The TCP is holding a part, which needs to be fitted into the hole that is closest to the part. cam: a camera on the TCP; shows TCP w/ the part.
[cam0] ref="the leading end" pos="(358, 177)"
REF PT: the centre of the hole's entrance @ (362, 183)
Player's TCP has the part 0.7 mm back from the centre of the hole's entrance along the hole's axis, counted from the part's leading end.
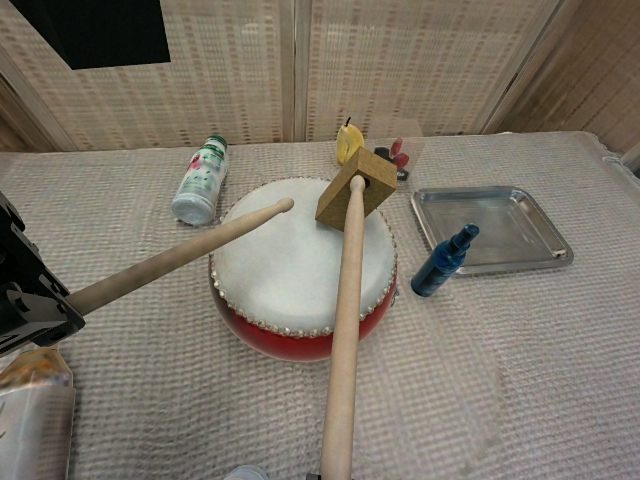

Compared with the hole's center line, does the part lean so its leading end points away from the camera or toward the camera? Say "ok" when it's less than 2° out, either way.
ok
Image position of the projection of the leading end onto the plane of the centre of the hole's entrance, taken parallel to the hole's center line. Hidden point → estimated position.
(358, 176)
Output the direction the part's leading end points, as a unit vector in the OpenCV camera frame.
[0.13, -0.81, 0.57]
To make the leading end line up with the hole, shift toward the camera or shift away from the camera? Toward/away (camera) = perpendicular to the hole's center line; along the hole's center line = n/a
away
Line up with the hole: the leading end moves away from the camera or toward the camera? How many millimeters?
away, 7.9 mm
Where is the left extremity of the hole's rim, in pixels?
(354, 183)
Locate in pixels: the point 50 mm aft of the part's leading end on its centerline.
(355, 219)
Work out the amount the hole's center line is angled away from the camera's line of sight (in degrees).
43°
